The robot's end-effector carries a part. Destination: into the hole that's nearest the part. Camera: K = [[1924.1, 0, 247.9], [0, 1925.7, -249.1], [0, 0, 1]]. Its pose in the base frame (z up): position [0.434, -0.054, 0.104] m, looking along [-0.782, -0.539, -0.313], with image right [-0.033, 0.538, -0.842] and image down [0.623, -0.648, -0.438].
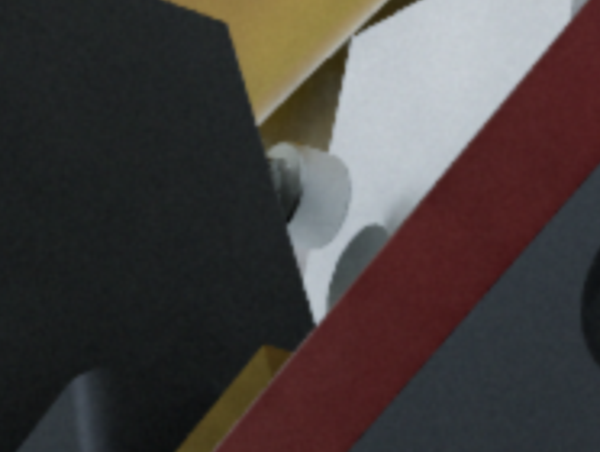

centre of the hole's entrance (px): (358, 278)
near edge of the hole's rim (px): (383, 290)
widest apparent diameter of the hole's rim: 117 px
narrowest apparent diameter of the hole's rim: 53 px
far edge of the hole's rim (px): (334, 267)
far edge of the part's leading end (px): (301, 194)
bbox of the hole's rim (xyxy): [326, 224, 391, 334]
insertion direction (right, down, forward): [0.84, 0.44, 0.31]
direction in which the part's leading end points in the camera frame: [0.83, 0.35, 0.44]
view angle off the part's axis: 57.4°
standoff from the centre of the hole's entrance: 6.7 mm
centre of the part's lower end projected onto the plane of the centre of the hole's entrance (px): (388, 230)
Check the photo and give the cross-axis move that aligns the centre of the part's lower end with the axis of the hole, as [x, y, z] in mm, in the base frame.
[2.3, -4.7, 0.0]
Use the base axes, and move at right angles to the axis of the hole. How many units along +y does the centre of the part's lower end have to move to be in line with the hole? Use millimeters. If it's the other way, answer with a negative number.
-4.7
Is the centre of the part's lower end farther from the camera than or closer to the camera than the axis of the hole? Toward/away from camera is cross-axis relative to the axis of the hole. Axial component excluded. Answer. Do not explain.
closer
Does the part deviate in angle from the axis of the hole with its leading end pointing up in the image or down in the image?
up
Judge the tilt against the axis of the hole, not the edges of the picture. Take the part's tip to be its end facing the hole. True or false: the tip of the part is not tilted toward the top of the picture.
False
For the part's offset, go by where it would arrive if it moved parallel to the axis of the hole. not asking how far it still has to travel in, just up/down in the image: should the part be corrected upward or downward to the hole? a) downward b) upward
a
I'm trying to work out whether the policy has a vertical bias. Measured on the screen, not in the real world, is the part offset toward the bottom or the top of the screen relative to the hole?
Top
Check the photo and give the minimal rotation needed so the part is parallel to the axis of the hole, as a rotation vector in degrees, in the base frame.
[1, -9, 0]
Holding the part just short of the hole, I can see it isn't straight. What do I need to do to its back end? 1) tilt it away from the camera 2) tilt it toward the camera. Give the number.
1
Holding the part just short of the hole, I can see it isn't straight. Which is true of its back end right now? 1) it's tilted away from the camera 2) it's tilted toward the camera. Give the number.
2
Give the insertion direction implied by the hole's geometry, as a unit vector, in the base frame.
[0.00, 0.00, -1.00]
